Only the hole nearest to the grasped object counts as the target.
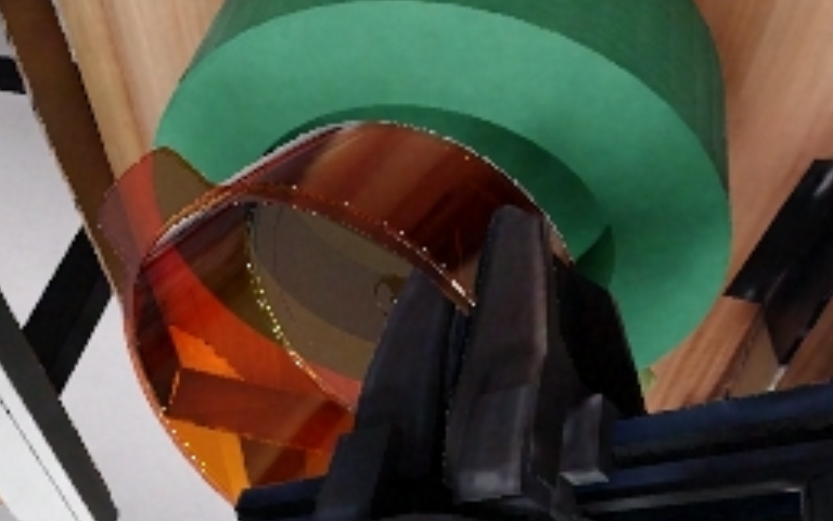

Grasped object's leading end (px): (403, 294)
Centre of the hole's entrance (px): (420, 251)
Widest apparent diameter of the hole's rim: 376 px
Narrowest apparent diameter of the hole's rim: 245 px
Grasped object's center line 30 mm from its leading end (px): (334, 377)
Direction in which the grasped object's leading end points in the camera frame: [0.48, -0.49, 0.73]
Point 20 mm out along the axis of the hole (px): (403, 322)
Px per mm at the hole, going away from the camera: 2.9
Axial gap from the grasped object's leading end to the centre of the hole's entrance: 14.6 mm
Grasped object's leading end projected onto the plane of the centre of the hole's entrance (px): (416, 242)
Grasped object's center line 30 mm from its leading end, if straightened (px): (373, 417)
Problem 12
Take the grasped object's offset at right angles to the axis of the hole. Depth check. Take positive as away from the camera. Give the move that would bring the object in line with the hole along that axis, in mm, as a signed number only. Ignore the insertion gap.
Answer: +2.5
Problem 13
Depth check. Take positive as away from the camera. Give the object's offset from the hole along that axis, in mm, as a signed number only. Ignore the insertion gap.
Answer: -2.5
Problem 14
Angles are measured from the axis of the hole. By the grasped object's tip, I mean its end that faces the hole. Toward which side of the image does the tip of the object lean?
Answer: Right
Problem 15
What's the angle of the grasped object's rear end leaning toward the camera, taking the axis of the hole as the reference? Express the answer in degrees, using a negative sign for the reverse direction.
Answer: 15
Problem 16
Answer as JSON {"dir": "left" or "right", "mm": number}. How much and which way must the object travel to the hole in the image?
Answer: {"dir": "right", "mm": 1.4}
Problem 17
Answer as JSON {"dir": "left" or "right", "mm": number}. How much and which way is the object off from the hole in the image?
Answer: {"dir": "left", "mm": 1.4}
